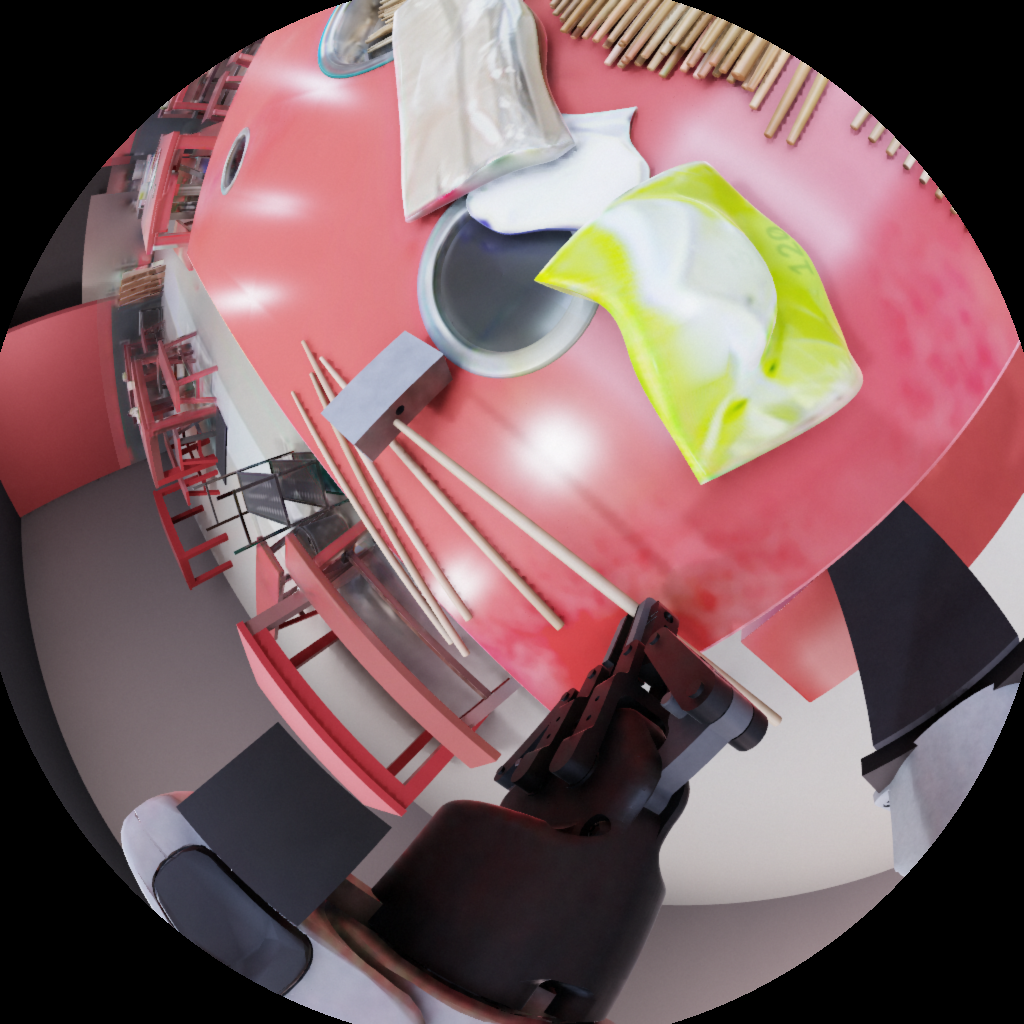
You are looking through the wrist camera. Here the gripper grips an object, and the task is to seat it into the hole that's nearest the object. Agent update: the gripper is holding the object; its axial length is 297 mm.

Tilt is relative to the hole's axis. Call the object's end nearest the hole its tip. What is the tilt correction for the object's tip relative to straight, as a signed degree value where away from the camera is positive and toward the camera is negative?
+6°

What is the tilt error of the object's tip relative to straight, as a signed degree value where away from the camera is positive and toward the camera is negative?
-6°

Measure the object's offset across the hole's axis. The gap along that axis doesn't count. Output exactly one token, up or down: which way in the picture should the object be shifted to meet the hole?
up
